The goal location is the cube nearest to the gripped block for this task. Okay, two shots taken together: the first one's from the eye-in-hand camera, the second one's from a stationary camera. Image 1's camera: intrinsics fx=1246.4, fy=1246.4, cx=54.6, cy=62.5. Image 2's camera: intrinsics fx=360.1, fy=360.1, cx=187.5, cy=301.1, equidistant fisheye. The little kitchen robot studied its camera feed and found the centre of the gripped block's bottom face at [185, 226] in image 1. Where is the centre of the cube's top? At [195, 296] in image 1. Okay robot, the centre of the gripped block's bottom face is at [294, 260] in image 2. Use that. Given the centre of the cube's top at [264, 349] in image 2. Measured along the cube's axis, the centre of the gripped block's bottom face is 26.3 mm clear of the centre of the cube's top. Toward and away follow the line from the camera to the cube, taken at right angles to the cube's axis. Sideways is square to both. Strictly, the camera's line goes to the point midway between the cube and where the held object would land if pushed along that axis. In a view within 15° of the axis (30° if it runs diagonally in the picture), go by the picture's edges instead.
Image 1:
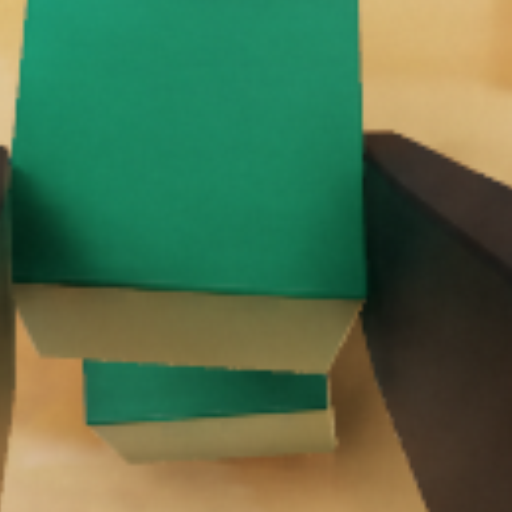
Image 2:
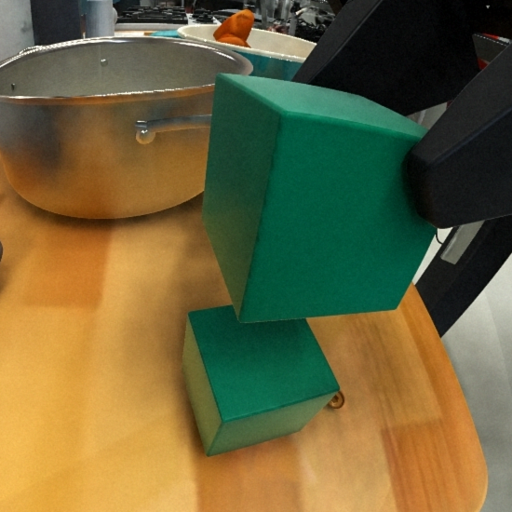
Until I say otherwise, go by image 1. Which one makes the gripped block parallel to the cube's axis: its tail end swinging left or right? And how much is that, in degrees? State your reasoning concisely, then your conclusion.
Lower end at [185, 226]
20 mm back along its center line: [185, 158]
If it were straight, that would be at [155, 154]
The difference has a component of 25.6 px right
At about 11.05 px/mm, that's 25.6 / 11.05 = 2.3 mm
Its tail end leans asin(2.3 / 20) = 7° that way, so its lower end points left
Answer: Left, 7°

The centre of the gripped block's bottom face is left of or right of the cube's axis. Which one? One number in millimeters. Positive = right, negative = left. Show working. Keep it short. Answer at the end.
Lower end at [185, 226], cube at [195, 296]
Gap along the axis ≈ 26.3 mm
Pushed straight on, it lands at [214, 297]
Its miss has a component of 17.2 px right
Scale that way ≈ 8.11 px/mm
Offset = 17.2 / 8.11 = 2.1 mm
Answer: 2.1

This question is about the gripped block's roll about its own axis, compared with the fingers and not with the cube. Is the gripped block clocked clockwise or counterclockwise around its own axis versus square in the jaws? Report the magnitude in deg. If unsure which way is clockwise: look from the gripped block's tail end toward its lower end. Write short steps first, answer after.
Across its lower end, its midline runs from [47, 220] to [327, 233]
Square in the fingers, that would run from [46, 235] to [326, 217]
So it's rolled about 7° clockwise
Answer: Clockwise, 7°

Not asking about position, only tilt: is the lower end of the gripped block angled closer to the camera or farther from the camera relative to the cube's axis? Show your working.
Lower end at [185, 226]
20 mm back along its center line: [185, 158]
If it were straight, that would be at [155, 154]
The difference has a component of 14.8 px closer to the camera
At about 10.16 px/mm, that's 14.8 / 10.16 = 1.5 mm
Its tail end leans asin(1.5 / 20) = 4° that way, so its lower end points farther from the camera
Answer: Farther

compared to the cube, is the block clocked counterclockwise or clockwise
clockwise
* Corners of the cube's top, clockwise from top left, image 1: [76, 196], [303, 174], [330, 411], [82, 426]
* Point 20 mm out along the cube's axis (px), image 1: [172, 245]
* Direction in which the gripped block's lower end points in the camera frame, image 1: [0.09, 0.43, 0.90]
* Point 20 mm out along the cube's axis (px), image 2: [288, 293]
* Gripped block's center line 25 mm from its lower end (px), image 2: [329, 126]
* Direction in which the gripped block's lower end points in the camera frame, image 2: [-0.07, 0.73, 0.68]
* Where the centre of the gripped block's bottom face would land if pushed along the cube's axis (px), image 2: [261, 341]

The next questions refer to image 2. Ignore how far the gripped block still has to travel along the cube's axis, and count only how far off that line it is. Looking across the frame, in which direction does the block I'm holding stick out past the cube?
To the left.

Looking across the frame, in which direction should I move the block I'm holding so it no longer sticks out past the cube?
To the right.
